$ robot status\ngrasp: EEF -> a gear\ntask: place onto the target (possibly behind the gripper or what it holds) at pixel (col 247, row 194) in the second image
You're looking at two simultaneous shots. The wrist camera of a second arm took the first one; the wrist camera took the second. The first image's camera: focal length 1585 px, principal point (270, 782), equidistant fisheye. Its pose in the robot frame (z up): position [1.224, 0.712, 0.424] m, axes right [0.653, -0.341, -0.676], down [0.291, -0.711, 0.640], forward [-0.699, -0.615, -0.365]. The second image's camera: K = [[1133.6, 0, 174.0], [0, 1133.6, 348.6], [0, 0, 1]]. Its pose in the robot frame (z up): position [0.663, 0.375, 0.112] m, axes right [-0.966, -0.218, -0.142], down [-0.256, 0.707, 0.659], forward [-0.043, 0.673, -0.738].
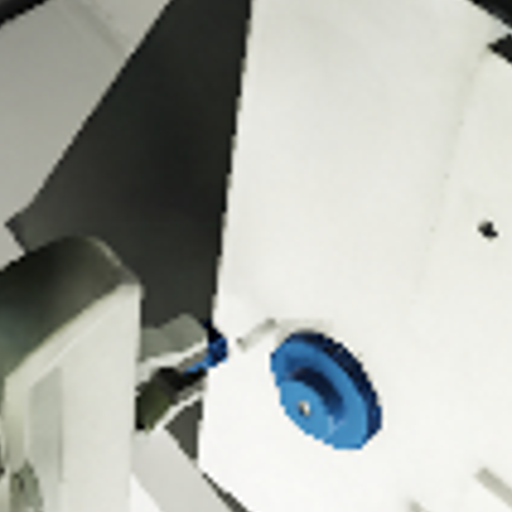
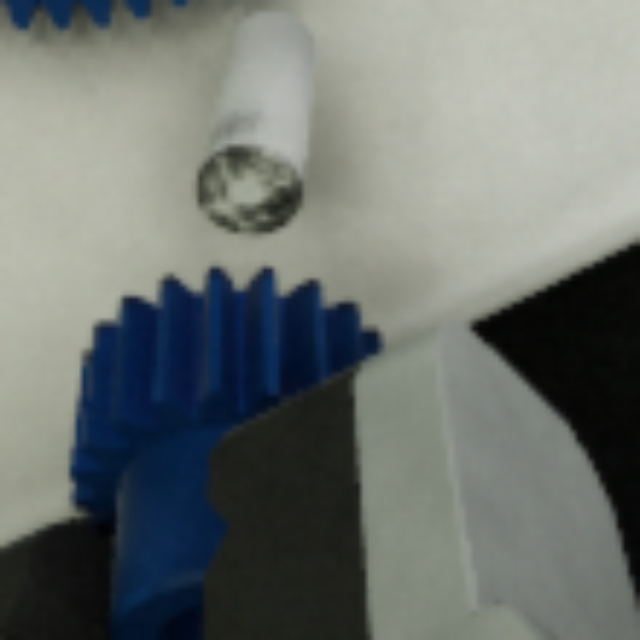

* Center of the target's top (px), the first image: (240, 347)
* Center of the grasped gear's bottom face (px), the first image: (217, 340)
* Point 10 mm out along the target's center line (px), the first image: (225, 358)
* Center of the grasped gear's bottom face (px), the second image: (234, 374)
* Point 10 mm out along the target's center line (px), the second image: (233, 280)
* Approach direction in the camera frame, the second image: [0.14, -0.66, 0.74]
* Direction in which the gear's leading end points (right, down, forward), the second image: [0.03, -0.75, 0.66]
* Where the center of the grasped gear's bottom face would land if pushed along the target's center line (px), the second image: (246, 296)
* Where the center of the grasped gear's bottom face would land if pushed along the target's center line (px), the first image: (230, 330)
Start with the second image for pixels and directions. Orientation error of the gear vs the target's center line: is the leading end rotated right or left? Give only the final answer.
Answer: Left
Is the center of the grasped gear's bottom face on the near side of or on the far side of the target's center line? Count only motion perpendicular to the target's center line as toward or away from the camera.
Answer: Far side
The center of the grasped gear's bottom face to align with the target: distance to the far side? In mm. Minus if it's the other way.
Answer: -9.3
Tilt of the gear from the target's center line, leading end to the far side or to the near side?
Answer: Near side
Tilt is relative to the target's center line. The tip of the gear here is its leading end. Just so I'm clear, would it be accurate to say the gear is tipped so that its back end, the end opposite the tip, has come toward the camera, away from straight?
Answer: No
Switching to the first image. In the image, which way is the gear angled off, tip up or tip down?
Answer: Tip down
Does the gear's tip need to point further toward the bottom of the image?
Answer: No
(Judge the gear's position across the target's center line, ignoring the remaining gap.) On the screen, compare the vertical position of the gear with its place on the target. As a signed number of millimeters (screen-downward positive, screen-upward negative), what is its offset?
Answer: -9.1 mm
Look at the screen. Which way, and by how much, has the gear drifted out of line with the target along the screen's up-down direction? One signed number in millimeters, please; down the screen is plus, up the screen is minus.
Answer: -9.1 mm
